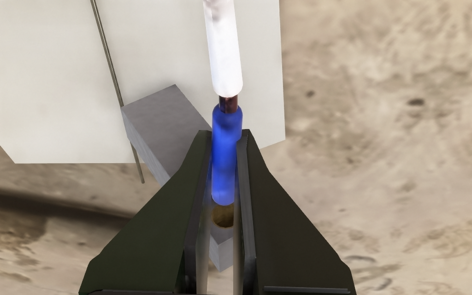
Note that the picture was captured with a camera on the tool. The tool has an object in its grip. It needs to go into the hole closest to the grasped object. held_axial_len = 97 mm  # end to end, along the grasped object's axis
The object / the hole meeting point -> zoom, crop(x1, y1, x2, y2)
crop(150, 120, 270, 240)
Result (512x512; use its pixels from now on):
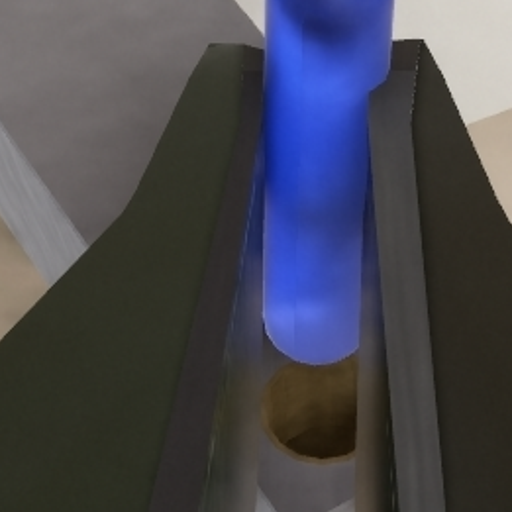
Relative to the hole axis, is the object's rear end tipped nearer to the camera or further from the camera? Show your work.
If it were straight, the object would be seen about 35° from end-on
It's seen about 33° from end-on
Its rear end leans 35 - 33 = 2° nearer to the camera, so its leading end points further from the camera
So: Nearer
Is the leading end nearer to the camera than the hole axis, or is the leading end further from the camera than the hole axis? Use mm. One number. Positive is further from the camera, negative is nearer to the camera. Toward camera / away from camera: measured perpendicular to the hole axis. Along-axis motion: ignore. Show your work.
Leading end at [318, 331], hole at [326, 406]
Gap along the axis ≈ 5.6 mm
Pushed straight in, it lands at [319, 366]
Its miss has a component of 40.9 px further from the camera
Scale that way ≈ 9.01 px/mm
Offset = 40.9 / 9.01 = 4.5 mm
So: 4.5
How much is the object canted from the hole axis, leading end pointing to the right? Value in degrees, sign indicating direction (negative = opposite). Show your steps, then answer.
Leading end at [318, 331]
30 mm back along its center line: [311, 130]
If it were straight, that would be at [309, 120]
The difference has a component of 2.3 px to the right
At about 12.25 px/mm, that's 2.3 / 12.25 = 0.2 mm
Its rear end leans asin(0.2 / 30) = 0° that way
So: 0
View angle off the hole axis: 33 degrees
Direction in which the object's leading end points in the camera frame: [0.00, 0.62, 0.79]
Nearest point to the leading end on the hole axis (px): [324, 372]
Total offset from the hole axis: 4.6 mm
